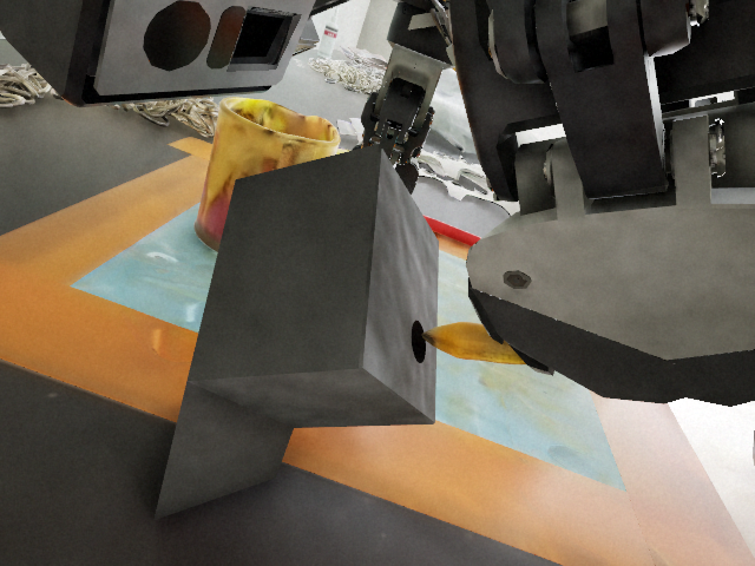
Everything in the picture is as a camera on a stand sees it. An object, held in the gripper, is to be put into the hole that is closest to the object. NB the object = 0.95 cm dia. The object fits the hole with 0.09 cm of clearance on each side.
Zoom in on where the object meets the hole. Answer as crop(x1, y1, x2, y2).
crop(360, 240, 520, 400)
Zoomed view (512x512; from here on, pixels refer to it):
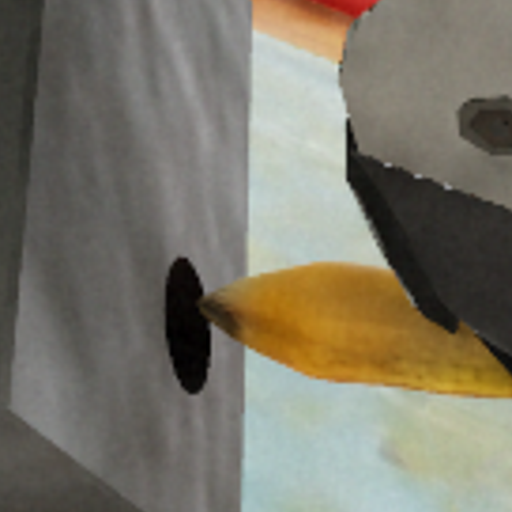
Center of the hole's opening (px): (188, 325)
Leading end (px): (196, 303)
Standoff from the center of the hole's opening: 0.8 mm
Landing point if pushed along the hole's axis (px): (186, 304)
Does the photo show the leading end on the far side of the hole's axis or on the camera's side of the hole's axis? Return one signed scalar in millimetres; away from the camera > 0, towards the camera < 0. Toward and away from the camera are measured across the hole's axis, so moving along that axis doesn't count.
0.1
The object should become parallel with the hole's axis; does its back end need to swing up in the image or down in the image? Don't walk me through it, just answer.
Up
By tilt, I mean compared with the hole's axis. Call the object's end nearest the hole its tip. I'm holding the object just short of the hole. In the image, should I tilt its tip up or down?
Down
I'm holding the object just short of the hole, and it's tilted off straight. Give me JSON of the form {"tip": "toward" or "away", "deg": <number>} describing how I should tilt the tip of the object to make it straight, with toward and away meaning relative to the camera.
{"tip": "toward", "deg": 7}
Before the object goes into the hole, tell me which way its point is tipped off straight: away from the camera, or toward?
Away
